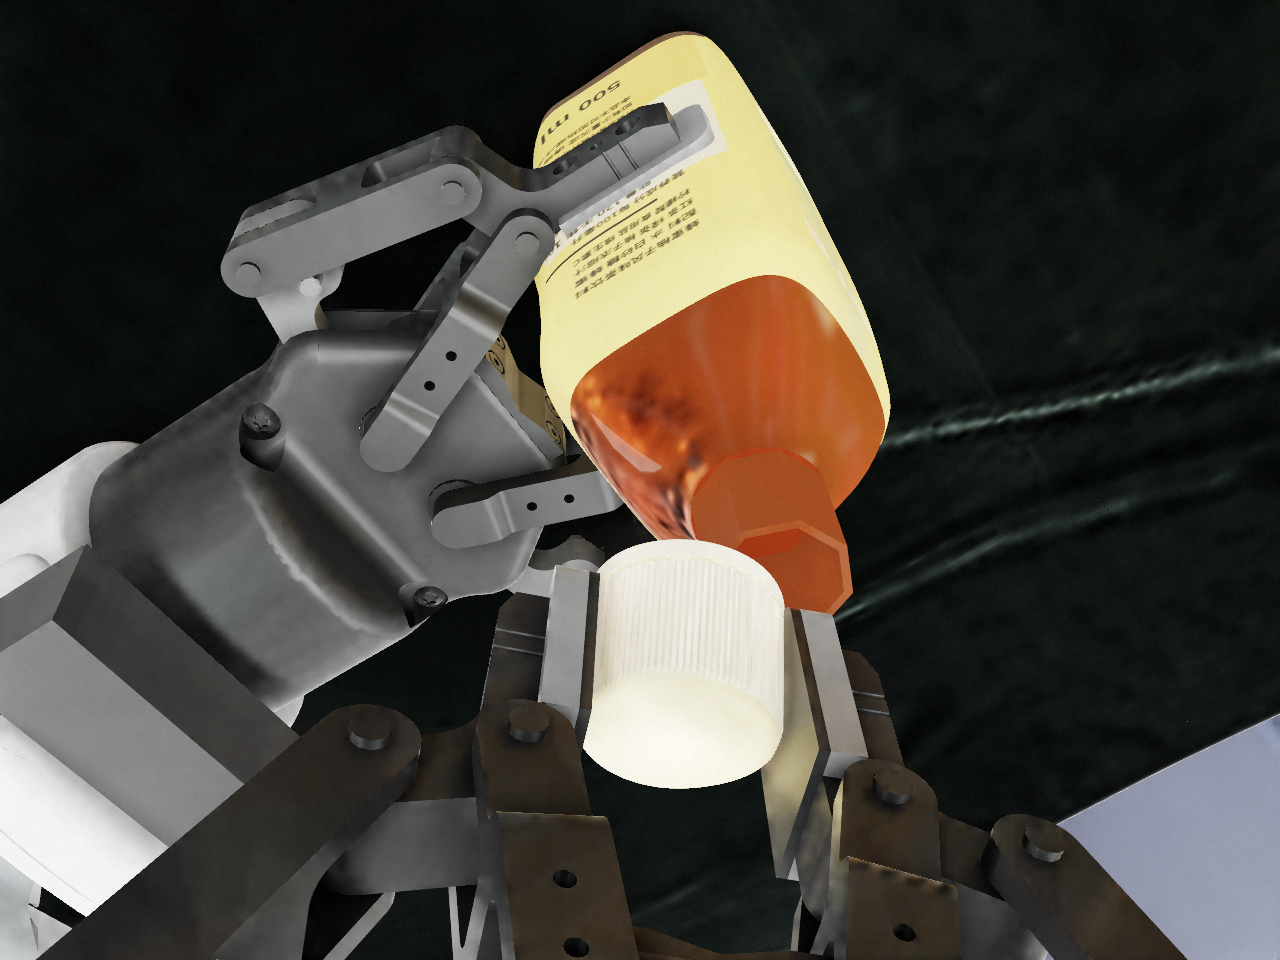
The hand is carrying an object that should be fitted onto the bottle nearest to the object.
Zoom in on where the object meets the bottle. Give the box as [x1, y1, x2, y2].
[410, 310, 1060, 960]
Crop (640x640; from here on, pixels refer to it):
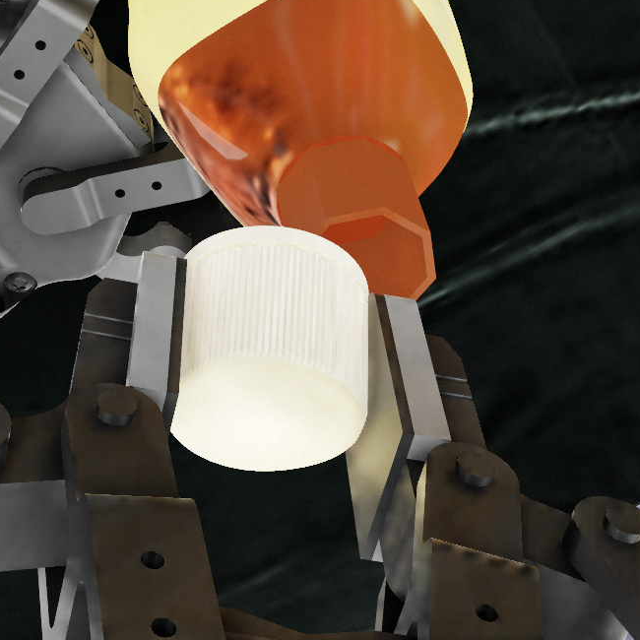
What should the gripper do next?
Swing the object's rear end 11.2° right and 10.6° towards the camera, pivoting on its leading end. Shift the object 15.0 mm right and 4.5 mm away from the camera. Then slide it straight on.
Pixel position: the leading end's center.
[272, 287]
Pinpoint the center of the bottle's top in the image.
[364, 269]
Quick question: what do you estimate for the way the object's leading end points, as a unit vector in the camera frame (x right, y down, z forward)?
[0.07, -0.71, 0.70]
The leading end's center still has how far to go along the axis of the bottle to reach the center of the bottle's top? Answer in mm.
4.7 mm
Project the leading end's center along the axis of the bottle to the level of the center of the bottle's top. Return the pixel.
[268, 269]
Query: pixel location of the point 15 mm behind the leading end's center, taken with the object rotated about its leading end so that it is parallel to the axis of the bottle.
[283, 348]
